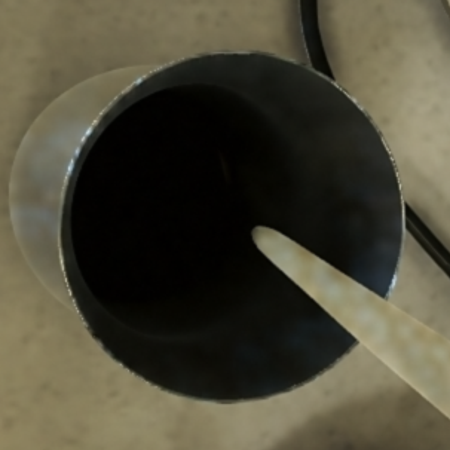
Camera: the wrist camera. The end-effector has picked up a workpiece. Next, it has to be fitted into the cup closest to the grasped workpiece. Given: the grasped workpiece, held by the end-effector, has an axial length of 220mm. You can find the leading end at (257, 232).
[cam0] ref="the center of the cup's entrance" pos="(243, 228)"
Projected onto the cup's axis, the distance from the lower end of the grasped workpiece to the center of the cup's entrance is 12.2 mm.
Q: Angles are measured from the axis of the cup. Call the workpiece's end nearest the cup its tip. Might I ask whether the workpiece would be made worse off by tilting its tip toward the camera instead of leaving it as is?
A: No
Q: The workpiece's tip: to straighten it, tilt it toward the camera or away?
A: Toward, by 6°.
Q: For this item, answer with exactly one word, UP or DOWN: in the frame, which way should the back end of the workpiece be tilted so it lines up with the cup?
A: UP
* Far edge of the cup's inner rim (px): (394, 276)
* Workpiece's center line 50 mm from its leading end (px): (300, 264)
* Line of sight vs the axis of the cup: 16 deg
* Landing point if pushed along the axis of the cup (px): (242, 227)
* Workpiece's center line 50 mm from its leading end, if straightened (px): (334, 257)
